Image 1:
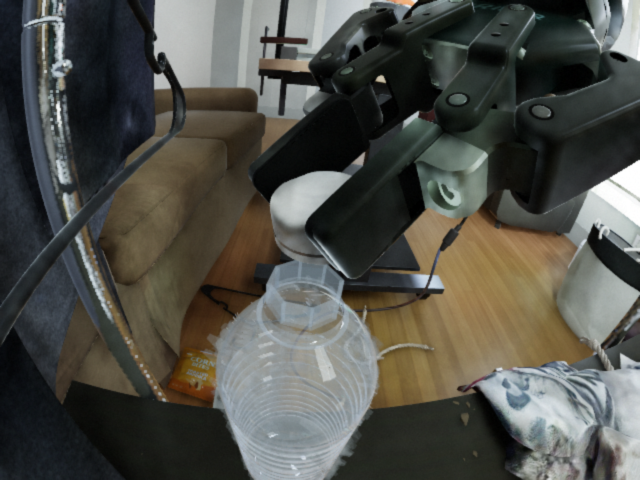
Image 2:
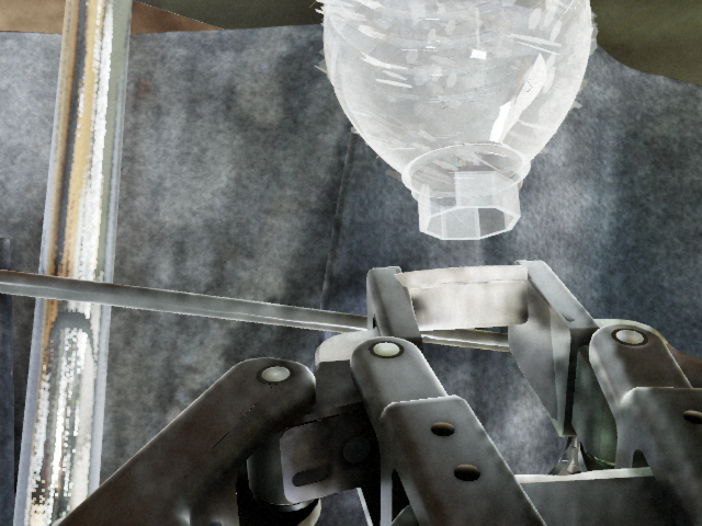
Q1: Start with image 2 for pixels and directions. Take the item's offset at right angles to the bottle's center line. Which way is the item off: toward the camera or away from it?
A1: Toward the camera, 8.4 mm.
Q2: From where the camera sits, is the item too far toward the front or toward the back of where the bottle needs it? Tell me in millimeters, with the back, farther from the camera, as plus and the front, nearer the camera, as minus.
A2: -8.4 mm
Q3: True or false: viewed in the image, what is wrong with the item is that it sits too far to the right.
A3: False
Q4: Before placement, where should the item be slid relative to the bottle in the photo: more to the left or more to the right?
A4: It should be slid more to the right.
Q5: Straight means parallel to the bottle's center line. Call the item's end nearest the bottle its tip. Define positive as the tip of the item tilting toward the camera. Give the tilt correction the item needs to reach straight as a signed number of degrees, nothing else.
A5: -14
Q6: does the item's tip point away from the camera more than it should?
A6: no
